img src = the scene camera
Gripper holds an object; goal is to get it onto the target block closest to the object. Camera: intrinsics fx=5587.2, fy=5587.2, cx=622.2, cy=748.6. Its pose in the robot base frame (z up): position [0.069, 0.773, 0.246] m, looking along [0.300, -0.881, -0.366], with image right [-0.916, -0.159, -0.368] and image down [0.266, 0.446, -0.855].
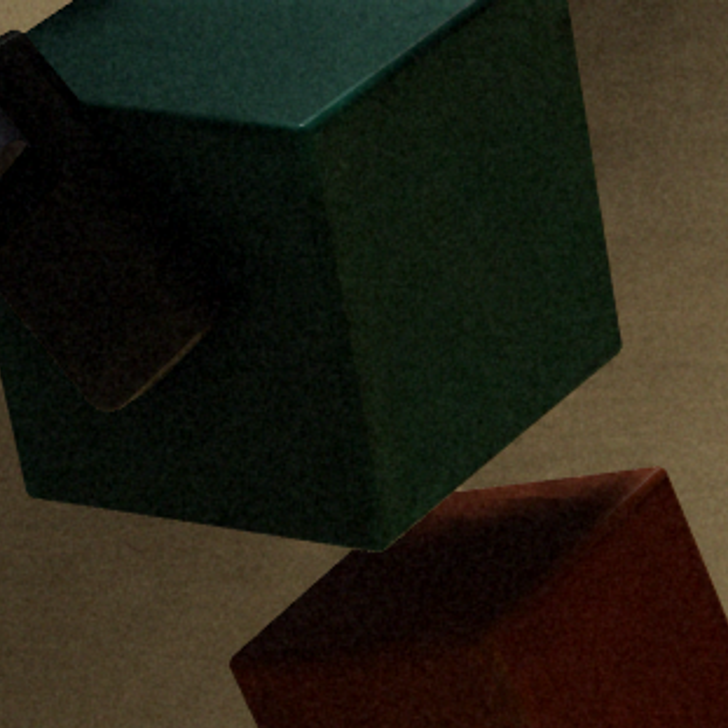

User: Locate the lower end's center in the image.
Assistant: (328, 426)
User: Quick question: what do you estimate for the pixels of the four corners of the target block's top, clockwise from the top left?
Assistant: (219, 661), (409, 491), (669, 460), (482, 635)
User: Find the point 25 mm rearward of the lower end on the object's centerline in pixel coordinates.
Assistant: (288, 225)
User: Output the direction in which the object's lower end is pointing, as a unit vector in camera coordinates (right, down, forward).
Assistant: [0.15, 0.86, 0.49]
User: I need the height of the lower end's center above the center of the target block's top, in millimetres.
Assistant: 18.8
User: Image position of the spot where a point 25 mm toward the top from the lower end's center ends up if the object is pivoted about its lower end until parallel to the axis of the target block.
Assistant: (240, 229)
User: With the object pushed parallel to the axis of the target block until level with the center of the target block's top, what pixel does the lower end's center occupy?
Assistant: (392, 571)
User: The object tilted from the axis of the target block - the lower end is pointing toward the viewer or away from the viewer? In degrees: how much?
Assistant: 8.6° away
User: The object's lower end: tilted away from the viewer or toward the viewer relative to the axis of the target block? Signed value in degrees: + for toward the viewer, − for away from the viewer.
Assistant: -8.6
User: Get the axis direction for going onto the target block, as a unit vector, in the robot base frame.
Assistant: [0.00, 0.00, -1.00]
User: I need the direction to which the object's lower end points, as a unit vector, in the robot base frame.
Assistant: [0.24, -0.07, -0.97]
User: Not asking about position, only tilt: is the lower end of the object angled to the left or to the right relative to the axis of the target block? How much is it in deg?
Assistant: 11.4° left
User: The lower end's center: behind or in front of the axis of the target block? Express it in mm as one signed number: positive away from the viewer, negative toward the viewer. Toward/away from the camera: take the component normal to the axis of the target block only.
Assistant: 4.1
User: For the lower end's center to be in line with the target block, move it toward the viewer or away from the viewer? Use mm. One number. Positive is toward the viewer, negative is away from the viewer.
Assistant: 4.1
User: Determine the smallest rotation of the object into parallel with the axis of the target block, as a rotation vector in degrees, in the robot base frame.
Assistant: [4, 14, 0]
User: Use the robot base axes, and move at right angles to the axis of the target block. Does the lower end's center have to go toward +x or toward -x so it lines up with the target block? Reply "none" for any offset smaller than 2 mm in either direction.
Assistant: -x
